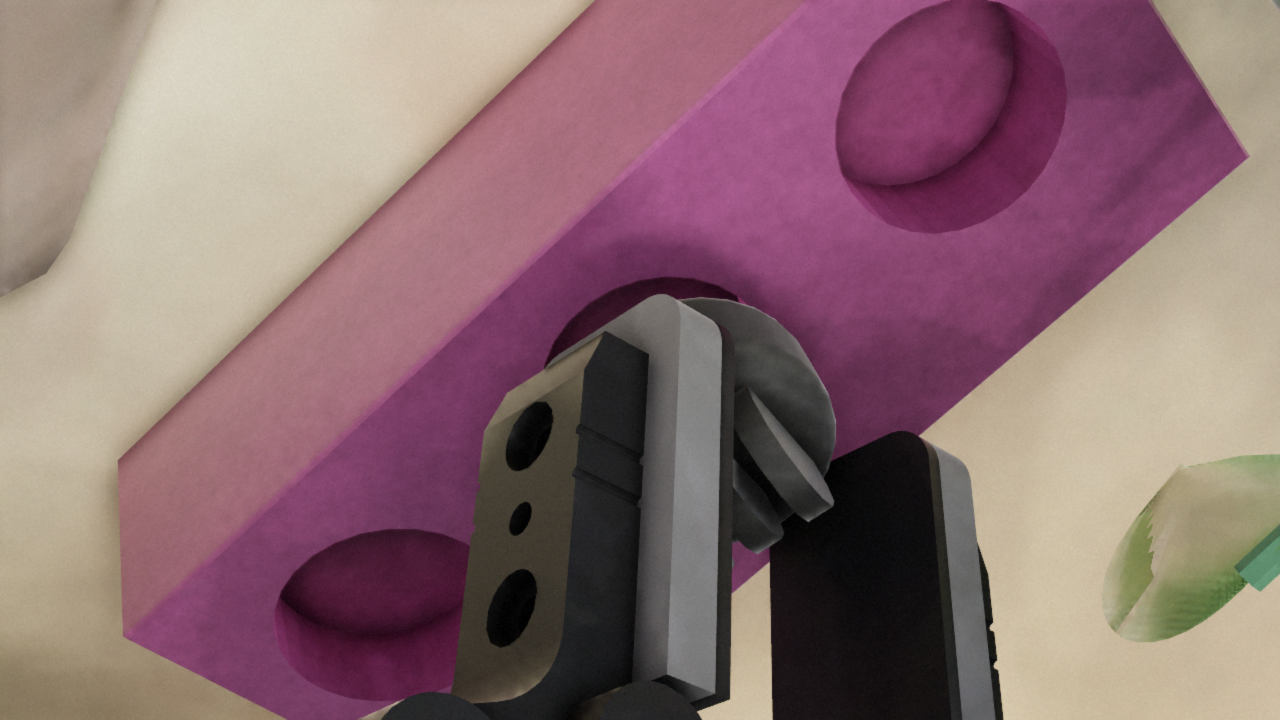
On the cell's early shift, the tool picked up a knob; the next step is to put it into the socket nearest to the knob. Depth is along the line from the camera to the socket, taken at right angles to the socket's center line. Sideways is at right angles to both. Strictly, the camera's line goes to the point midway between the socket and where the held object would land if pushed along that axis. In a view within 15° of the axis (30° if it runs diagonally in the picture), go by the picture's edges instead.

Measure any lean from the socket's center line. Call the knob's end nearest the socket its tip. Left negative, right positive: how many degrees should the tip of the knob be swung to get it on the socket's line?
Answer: -3°
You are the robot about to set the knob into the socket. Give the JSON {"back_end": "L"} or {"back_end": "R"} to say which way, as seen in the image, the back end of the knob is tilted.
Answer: {"back_end": "L"}
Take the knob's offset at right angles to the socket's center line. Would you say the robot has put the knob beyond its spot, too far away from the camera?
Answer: No
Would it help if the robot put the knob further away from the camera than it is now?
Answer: Yes
